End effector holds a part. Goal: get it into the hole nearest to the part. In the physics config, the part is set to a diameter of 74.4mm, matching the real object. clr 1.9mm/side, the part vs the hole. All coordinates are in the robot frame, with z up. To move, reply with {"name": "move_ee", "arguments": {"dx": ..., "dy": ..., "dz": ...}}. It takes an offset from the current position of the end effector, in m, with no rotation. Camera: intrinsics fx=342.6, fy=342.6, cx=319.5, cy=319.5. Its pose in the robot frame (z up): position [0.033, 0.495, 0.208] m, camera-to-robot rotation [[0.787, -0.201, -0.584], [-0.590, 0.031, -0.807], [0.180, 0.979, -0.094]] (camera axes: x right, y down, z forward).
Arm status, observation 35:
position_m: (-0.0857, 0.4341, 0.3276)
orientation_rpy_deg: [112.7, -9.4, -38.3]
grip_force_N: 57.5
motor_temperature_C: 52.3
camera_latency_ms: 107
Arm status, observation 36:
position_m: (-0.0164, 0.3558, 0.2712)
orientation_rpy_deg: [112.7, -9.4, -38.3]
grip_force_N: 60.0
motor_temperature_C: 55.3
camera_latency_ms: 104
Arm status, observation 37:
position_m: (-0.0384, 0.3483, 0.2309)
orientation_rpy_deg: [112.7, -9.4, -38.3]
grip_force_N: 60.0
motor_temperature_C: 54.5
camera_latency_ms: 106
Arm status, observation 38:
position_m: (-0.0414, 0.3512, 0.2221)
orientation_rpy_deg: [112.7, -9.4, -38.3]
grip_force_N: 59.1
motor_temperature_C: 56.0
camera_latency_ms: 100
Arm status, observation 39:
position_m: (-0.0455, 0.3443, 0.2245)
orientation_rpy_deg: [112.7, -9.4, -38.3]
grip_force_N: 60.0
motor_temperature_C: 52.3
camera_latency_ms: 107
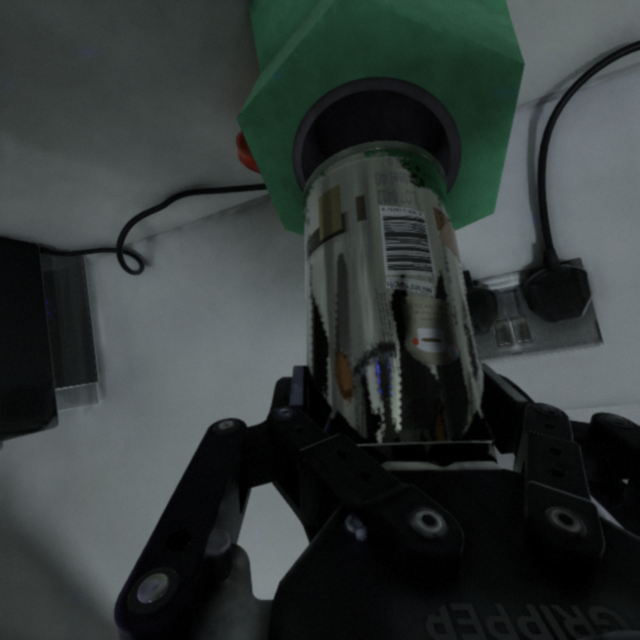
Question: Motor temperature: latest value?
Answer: 52.3 C
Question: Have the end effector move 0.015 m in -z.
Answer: {"name": "move_ee", "arguments": {"dx": 0.0000, "dy": 0.0000, "dz": -0.0150}}
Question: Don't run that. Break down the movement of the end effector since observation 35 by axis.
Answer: (0.0402, -0.0898, -0.1031)
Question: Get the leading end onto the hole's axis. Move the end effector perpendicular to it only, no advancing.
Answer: {"name": "move_ee", "arguments": {"dx": 0.0029, "dy": 0.0061, "dz": -0.0039}}
